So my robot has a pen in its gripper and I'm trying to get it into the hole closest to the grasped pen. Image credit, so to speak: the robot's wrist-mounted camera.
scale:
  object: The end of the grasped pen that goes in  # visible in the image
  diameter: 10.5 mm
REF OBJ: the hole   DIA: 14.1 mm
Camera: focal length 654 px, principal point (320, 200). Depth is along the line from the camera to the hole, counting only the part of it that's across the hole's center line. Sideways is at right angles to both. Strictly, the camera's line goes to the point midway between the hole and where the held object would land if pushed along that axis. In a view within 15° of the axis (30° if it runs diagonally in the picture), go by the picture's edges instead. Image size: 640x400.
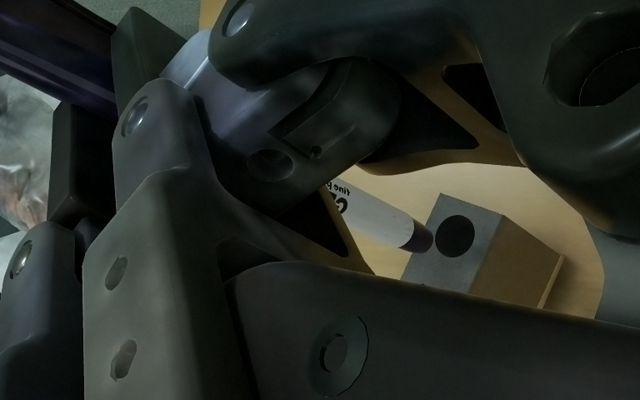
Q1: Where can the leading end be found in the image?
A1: (424, 242)
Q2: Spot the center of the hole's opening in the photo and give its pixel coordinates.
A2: (454, 236)
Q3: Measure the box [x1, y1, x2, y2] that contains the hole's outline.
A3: [435, 214, 474, 257]
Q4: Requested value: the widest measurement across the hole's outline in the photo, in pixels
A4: 44
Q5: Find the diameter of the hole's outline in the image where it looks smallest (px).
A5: 37
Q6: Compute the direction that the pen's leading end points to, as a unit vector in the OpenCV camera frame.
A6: [0.63, 0.30, 0.71]
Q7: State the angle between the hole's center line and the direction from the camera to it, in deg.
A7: 32.8
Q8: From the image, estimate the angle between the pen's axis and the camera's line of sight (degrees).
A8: 34.8
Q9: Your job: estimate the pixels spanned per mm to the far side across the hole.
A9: 2.7
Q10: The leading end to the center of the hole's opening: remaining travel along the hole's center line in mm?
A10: 16.2 mm
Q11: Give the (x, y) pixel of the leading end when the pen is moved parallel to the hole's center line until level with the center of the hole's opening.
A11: (451, 256)
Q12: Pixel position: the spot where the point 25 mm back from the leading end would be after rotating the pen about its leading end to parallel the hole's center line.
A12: (377, 217)
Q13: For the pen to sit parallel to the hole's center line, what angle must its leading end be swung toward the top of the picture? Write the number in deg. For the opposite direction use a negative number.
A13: -1.1
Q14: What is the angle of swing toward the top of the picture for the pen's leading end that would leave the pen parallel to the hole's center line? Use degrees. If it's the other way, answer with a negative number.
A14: -1.1
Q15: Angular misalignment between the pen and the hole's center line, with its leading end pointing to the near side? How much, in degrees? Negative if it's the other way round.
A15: 0.0
